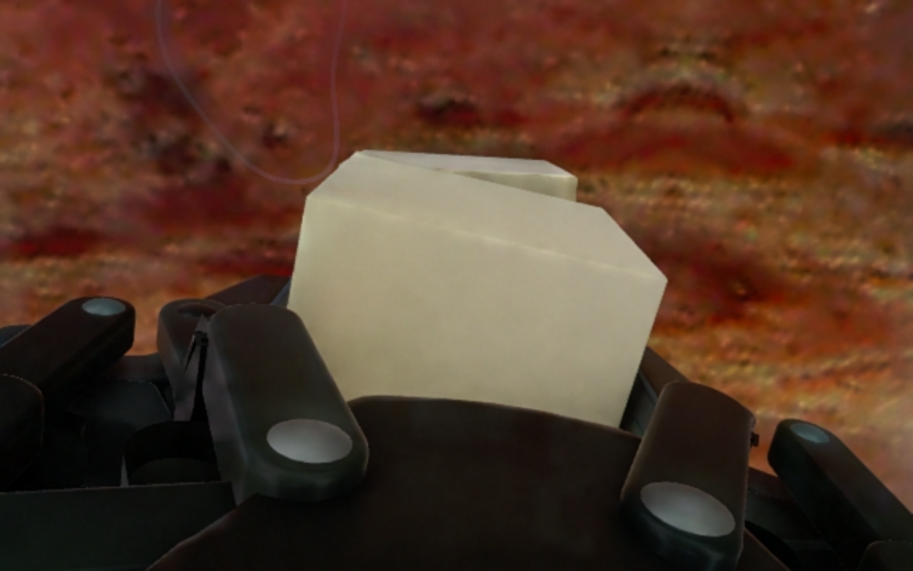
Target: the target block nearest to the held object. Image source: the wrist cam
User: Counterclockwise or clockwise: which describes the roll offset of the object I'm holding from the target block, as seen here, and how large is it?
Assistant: Clockwise, 10°.

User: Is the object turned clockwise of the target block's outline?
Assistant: Yes.

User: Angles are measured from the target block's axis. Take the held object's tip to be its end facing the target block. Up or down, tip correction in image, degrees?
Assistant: Down 4°

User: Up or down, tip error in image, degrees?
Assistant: Up 4°
